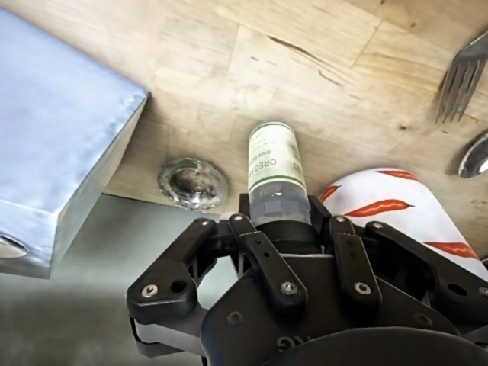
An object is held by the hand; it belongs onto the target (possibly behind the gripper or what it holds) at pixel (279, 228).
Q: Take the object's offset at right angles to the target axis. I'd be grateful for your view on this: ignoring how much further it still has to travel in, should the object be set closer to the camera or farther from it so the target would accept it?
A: closer
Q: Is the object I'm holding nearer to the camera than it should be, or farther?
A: It's farther than it should be.
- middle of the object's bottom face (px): (281, 238)
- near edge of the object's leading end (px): (279, 220)
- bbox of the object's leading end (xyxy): [245, 219, 318, 253]
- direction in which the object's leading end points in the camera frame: [0.00, -0.75, 0.66]
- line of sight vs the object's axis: 64°
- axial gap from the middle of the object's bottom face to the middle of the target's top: 6.7 mm
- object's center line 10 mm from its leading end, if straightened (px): (282, 252)
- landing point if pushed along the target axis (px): (280, 230)
